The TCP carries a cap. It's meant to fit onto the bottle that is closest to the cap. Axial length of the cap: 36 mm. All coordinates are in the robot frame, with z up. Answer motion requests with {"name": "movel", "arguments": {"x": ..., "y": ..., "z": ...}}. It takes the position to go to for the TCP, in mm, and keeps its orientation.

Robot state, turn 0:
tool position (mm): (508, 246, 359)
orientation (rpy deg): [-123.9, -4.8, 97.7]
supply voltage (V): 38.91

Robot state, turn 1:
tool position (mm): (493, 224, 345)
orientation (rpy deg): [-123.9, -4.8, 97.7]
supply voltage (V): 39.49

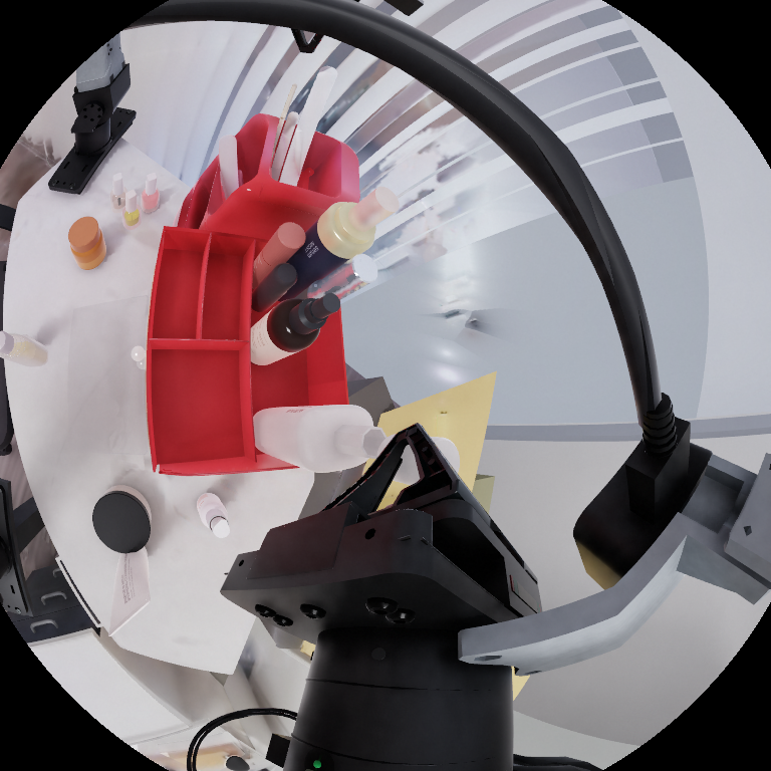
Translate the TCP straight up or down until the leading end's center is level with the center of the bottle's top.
{"name": "movel", "arguments": {"x": 493, "y": 224, "z": 323}}
